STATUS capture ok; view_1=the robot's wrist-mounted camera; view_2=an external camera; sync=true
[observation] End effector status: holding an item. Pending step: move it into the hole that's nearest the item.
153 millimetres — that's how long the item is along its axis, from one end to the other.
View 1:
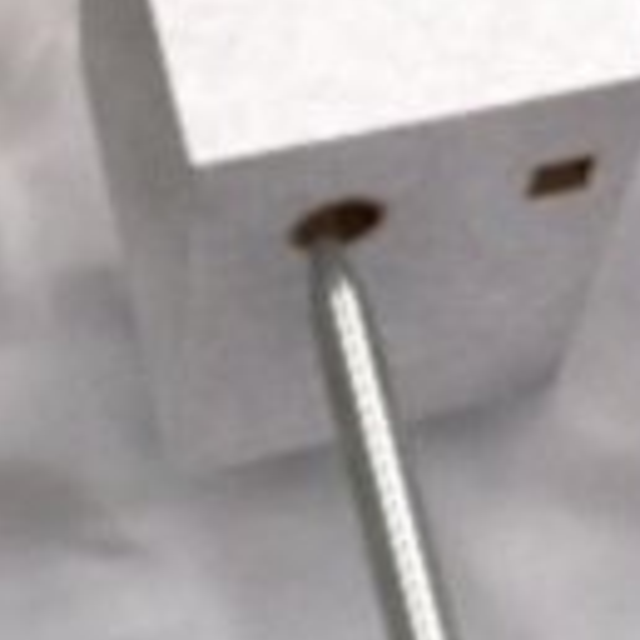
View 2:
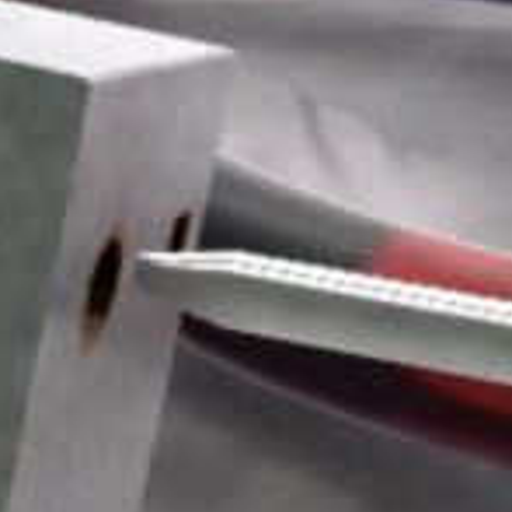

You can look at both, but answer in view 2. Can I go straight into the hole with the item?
No. Swing the item's tail end 4° down in the image and 3° away from the camera, pivoting on its leading end. Move the item 1.7 mm down in the image and 2.5 mm away from the camera. Then slide it straight in.
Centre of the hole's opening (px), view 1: (338, 224)
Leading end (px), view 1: (323, 246)
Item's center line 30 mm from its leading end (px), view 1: (413, 599)
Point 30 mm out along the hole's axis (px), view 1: (438, 575)
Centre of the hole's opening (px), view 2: (103, 288)
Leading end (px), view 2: (139, 271)
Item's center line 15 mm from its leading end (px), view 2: (368, 314)
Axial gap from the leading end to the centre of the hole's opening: 2.7 mm
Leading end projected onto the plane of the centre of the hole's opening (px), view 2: (100, 261)
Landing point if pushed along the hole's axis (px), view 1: (315, 217)
